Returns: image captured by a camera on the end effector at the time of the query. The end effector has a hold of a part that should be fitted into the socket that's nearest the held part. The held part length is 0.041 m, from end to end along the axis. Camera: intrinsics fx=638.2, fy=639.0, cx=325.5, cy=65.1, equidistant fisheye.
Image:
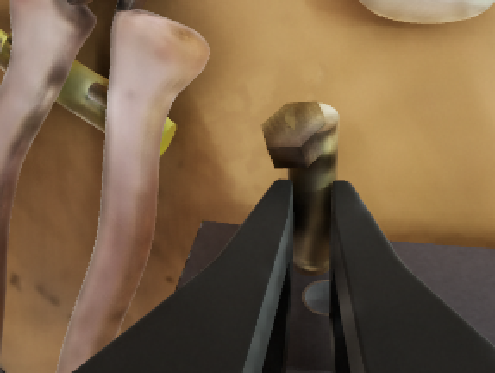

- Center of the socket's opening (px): (328, 297)
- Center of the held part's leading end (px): (311, 264)
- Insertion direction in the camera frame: [0.00, 0.85, 0.53]
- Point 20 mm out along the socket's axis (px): (329, 233)
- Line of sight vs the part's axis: 36.1°
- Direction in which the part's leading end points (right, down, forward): [0.00, 0.81, 0.59]
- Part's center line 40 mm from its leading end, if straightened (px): (309, 105)
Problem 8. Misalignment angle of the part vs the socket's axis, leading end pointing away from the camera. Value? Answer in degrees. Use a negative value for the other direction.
4.4
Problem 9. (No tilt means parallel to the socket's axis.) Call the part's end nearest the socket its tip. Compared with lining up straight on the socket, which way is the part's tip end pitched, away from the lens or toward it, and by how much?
Away from the lens, 4.4°
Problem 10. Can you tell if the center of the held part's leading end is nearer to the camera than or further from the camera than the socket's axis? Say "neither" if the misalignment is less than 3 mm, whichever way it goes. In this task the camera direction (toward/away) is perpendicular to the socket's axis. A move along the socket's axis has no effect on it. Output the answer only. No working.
neither
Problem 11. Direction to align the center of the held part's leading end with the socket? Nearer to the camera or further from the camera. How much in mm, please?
Nearer, 1.9 mm
